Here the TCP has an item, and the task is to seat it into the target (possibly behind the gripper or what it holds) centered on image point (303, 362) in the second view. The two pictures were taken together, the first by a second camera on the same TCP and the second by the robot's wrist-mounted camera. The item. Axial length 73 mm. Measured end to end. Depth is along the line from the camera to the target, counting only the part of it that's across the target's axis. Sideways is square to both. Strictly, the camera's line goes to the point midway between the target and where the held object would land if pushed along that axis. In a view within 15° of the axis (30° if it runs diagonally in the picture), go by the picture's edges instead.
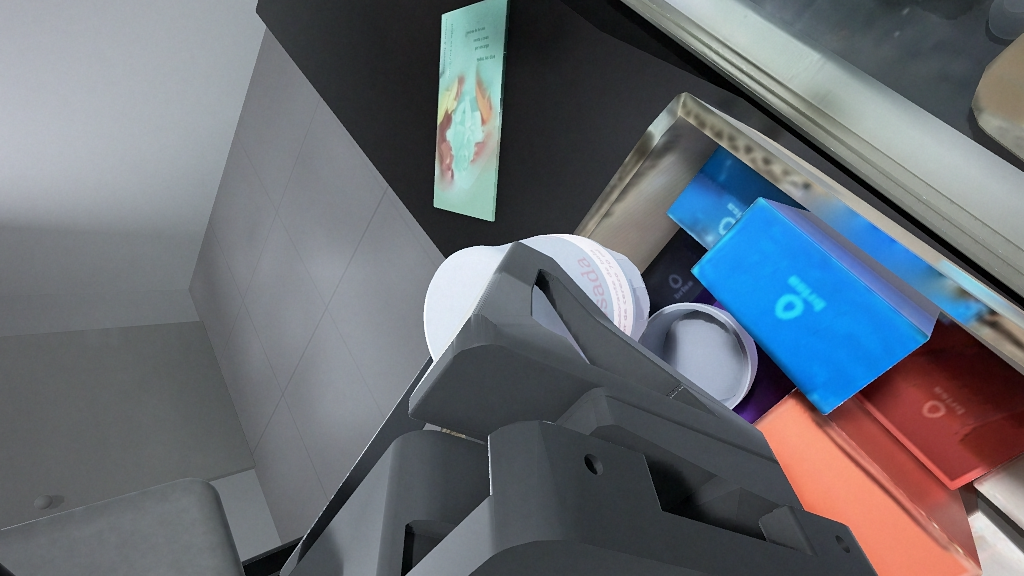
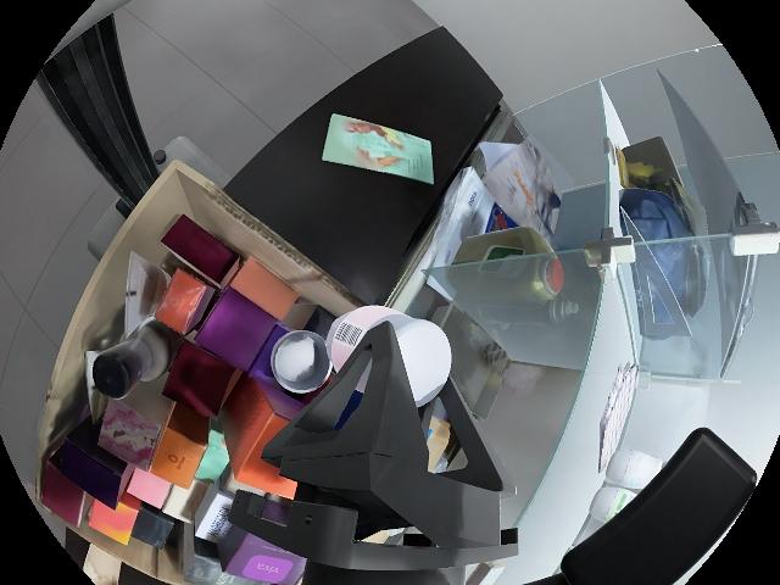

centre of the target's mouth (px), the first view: (688, 361)
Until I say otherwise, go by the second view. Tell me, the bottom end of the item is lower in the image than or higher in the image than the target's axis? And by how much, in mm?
32 mm higher
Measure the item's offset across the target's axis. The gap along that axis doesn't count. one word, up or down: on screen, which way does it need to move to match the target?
down
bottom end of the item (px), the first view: (596, 303)
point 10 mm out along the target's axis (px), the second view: (306, 365)
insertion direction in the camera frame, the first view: [0.66, -0.04, 0.75]
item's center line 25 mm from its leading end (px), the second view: (373, 349)
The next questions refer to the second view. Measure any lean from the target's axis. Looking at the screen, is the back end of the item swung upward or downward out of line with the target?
downward
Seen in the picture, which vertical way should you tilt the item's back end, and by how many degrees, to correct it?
Up, 3°
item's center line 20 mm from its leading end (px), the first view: (569, 308)
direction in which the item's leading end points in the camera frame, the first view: [0.63, -0.06, 0.78]
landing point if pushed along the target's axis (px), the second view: (331, 334)
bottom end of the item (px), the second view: (356, 342)
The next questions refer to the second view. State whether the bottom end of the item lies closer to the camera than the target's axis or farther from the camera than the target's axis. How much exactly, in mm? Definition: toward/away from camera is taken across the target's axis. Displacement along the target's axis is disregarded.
12 mm farther
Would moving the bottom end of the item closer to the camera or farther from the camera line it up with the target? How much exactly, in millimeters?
12 mm closer
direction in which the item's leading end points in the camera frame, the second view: [-0.52, -0.02, 0.85]
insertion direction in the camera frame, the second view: [-0.54, 0.03, 0.84]
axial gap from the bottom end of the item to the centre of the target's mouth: 49 mm
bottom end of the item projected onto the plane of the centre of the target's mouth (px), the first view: (651, 297)
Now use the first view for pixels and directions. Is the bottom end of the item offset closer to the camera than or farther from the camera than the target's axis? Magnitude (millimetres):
9 mm farther
